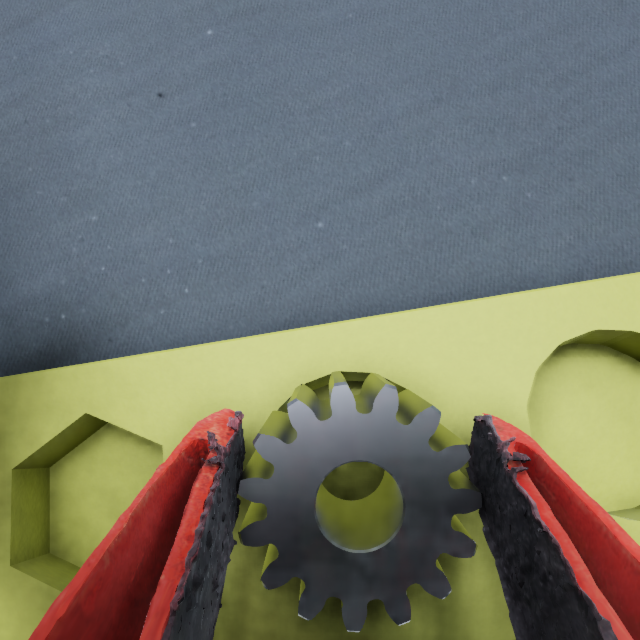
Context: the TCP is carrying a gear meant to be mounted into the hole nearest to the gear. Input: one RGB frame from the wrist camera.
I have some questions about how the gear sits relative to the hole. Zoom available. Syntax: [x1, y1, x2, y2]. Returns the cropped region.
[110, 260, 490, 640]
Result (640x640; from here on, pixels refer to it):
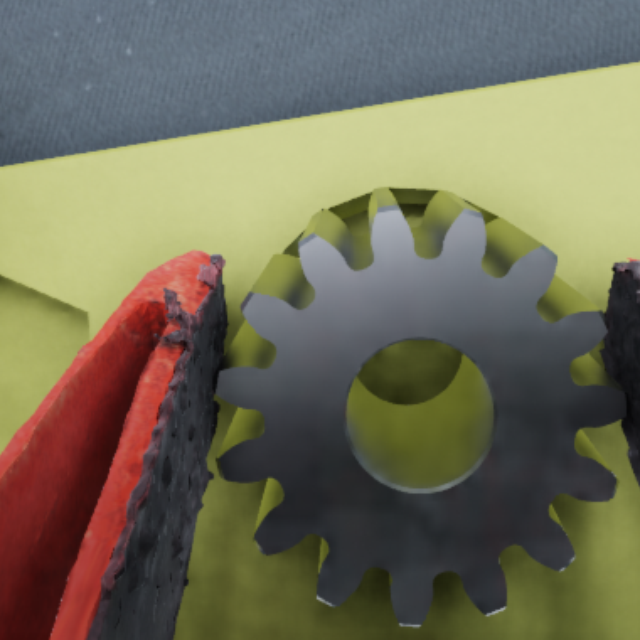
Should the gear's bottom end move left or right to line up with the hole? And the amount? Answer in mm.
Right, 0.3 mm
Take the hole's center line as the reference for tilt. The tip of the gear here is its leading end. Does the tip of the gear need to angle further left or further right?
Further right
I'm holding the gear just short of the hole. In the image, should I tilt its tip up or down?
Down
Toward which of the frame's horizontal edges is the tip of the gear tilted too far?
Toward the top edge
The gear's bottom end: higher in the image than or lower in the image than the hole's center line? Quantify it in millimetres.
Lower, 0.6 mm
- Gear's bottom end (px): (405, 346)
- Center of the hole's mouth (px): (408, 341)
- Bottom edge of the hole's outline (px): (411, 512)
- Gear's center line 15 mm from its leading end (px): (413, 382)
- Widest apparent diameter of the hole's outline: 324 px
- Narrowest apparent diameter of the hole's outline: 309 px
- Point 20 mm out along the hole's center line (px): (407, 344)
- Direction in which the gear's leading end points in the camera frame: [0.01, 0.03, 1.00]
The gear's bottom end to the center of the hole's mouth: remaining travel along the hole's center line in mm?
Hard to tell from nearly end-on: about 0 to 11 mm. A look from the side would settle it.
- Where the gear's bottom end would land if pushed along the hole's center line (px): (405, 345)
